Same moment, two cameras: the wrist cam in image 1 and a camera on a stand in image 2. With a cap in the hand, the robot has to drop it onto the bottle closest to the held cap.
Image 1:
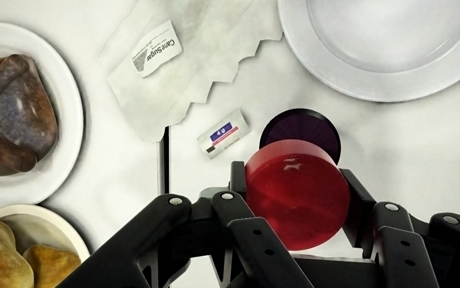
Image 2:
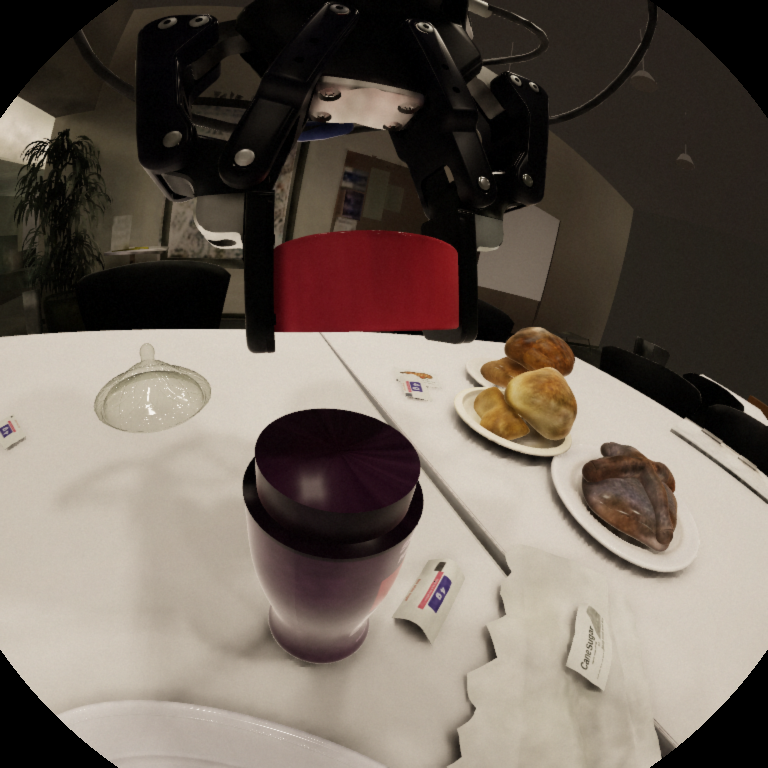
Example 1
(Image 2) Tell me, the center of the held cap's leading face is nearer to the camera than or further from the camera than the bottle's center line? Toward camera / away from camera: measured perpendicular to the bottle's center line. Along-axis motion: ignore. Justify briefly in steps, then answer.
Leading end at [363, 327], bottle at [338, 450]
Gap along the axis ≈ 27.6 mm
Pushed straight on, it lands at [349, 416]
Its miss has a component of 35.1 px further from the camera
Scale that way ≈ 1.99 px/mm
Offset = 35.1 / 1.99 = 17.6 mm
Answer: further
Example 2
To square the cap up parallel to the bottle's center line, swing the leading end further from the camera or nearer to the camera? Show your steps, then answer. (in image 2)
If it were straight, the cap would be seen about 76° from end-on
It's seen about 88° from end-on
Its back end leans 88 - 76 = 12° further from the camera, so its leading end points nearer to the camera
Answer: further
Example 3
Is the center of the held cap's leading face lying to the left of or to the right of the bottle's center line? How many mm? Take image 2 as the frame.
right, 1.4 mm
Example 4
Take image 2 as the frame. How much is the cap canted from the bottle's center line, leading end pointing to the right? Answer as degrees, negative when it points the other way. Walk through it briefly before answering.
Leading end at [363, 327]
20 mm back along its center line: [363, 252]
If it were straight, that would be at [377, 252]
The difference has a component of 14.1 px to the left
At about 3.88 px/mm, that's 14.1 / 3.88 = 3.6 mm
Its back end leans asin(3.6 / 20) = 10° that way, so its leading end points to the right
Answer: 10
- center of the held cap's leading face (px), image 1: [289, 185]
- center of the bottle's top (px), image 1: [301, 150]
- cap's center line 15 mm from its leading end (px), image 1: [293, 200]
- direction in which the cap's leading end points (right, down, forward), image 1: [0.04, -0.33, 0.94]
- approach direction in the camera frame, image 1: [0.13, -0.07, 0.99]
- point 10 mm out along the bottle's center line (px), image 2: [343, 416]
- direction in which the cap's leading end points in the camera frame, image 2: [0.01, 0.98, 0.21]
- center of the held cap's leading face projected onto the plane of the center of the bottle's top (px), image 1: [286, 176]
